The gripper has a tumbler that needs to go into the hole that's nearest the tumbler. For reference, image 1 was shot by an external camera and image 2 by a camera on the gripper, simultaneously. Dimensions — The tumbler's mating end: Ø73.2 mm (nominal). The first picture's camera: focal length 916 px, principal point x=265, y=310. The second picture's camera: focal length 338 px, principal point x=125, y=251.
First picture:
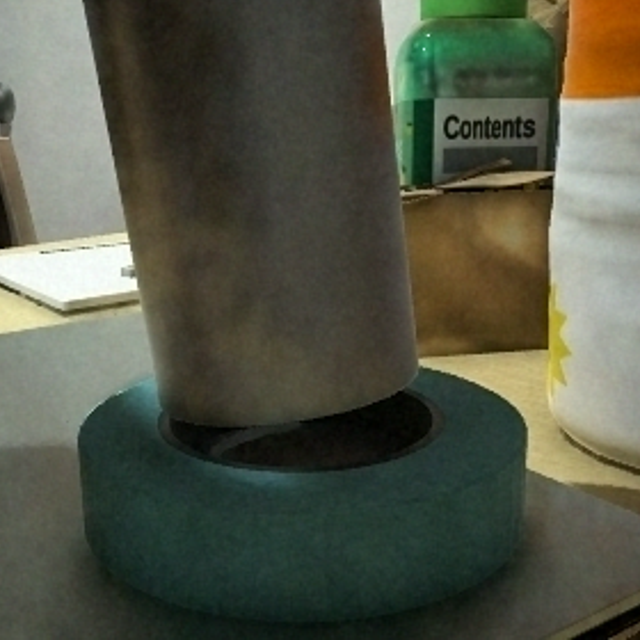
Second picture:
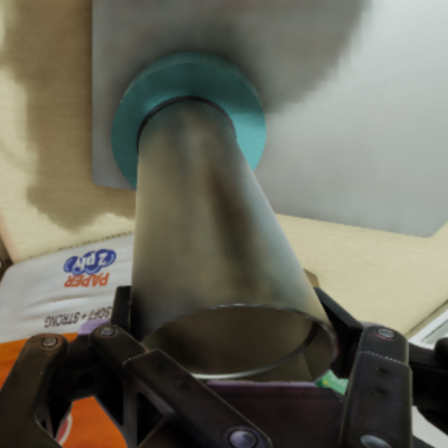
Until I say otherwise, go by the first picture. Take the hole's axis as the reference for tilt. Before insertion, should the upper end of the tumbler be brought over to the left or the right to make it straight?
right
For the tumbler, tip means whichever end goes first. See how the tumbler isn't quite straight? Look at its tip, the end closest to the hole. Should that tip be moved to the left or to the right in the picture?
Left
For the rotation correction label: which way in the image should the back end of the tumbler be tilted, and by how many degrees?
Right, 7°
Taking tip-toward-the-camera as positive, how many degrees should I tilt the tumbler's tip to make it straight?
-4 degrees
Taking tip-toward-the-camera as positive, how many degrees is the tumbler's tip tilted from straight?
4 degrees
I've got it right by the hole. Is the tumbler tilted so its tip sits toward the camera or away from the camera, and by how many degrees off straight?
Tip toward the camera, 4°
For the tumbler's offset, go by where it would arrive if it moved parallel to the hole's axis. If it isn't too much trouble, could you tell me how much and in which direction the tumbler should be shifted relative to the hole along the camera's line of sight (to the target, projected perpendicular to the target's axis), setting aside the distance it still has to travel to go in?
3.3 mm away from the camera
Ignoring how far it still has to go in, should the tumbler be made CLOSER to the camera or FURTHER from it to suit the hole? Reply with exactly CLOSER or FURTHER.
FURTHER
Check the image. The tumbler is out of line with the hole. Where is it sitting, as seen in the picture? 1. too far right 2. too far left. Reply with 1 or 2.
2
